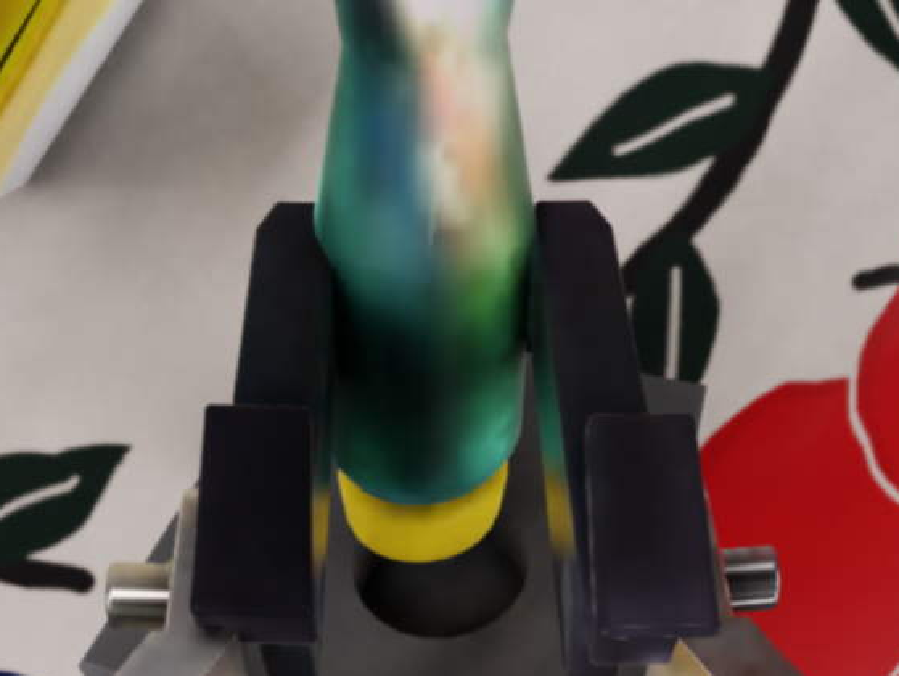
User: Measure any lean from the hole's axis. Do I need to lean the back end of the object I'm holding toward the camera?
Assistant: Yes.
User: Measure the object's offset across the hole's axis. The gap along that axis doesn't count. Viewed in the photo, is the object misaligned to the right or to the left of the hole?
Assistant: Left
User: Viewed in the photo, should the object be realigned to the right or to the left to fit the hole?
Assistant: Right
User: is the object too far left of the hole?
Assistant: yes
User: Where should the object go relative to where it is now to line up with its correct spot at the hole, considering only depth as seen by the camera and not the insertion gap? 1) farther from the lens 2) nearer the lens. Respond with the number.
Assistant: 2
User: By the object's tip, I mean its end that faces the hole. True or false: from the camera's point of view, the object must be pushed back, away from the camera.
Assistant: False
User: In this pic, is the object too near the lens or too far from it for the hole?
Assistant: Too far
